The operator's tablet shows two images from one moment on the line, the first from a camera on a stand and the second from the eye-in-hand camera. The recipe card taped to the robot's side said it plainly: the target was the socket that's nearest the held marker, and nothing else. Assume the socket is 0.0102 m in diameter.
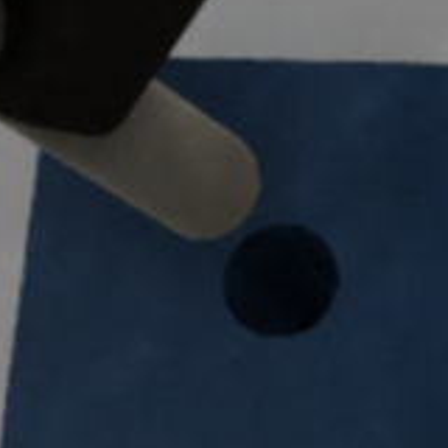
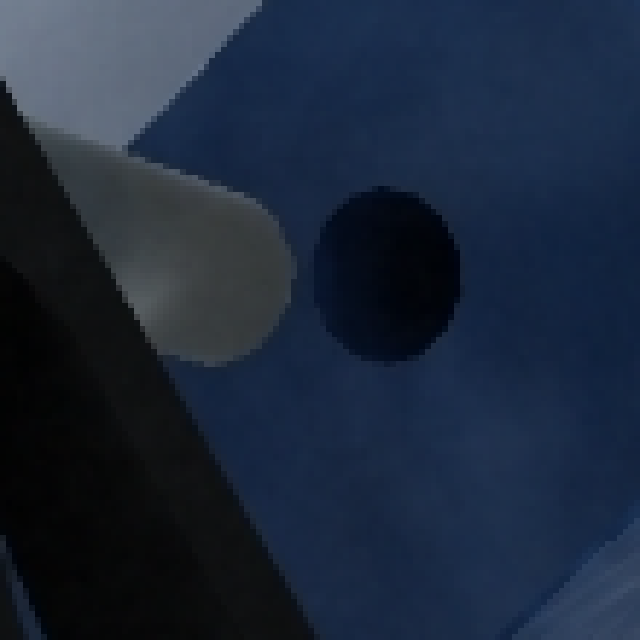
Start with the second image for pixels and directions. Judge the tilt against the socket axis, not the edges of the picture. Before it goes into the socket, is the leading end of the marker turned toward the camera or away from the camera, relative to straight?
away
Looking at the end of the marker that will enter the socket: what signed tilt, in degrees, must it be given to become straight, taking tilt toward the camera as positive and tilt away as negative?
2°
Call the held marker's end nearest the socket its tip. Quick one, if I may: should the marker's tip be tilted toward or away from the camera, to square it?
Toward
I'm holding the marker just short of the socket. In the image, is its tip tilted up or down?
Down
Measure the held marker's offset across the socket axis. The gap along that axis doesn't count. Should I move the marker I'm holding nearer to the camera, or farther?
I should move it farther.
